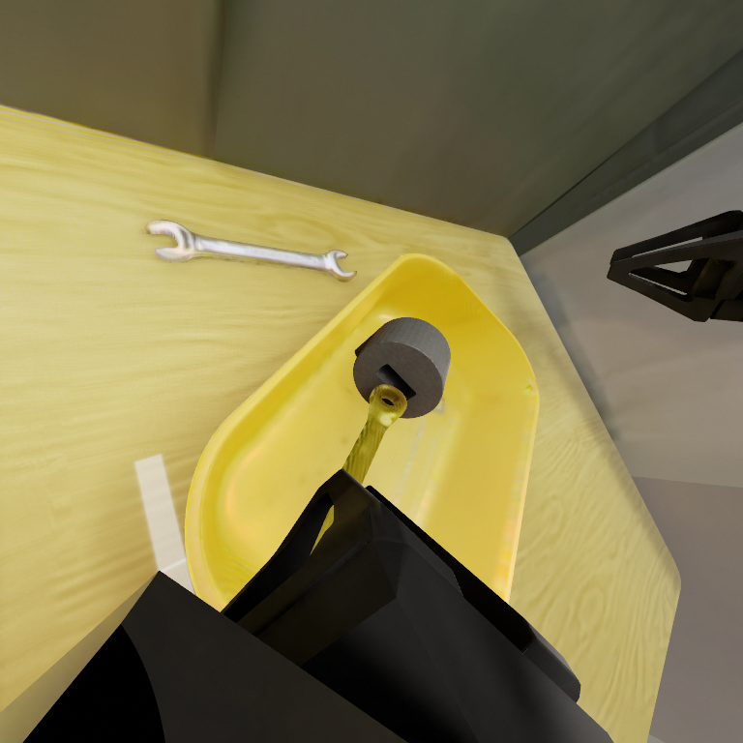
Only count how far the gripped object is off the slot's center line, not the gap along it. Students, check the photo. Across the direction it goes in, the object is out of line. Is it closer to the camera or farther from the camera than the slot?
Farther
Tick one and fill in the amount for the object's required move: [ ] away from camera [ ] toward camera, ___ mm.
Toward camera, 5.1 mm
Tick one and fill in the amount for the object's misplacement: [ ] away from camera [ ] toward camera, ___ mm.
Away from camera, 5.1 mm
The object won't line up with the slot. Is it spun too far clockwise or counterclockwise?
It's spun 22° too far counterclockwise.
